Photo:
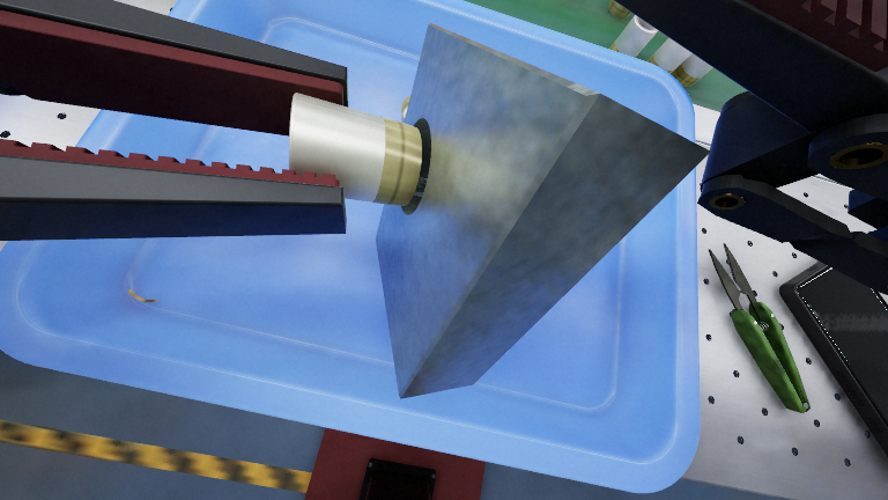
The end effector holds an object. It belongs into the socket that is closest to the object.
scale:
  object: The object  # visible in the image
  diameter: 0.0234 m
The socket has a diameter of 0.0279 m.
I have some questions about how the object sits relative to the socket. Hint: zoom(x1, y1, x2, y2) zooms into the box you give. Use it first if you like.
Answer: zoom(250, 60, 470, 280)
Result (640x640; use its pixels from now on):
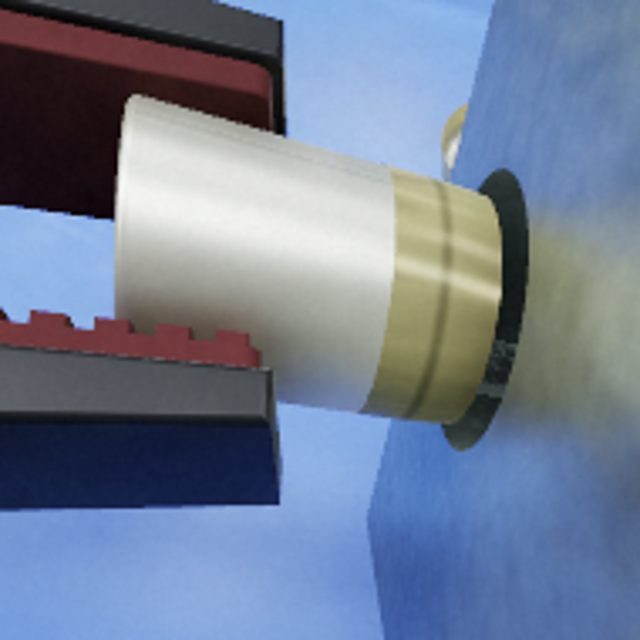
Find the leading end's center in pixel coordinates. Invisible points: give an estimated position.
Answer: (460, 313)
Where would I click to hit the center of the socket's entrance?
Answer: (474, 315)
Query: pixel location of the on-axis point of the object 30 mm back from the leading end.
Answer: (127, 244)
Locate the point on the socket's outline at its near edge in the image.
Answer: (521, 325)
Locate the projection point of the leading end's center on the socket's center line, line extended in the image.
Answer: (464, 313)
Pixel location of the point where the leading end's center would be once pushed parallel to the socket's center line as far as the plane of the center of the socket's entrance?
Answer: (470, 315)
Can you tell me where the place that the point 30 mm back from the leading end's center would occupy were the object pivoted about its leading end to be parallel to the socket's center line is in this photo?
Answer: (128, 242)
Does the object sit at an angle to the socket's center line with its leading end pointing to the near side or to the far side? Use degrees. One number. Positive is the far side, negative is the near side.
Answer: 1
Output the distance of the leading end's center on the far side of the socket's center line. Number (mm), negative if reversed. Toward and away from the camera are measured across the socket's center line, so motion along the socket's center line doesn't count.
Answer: 1.6
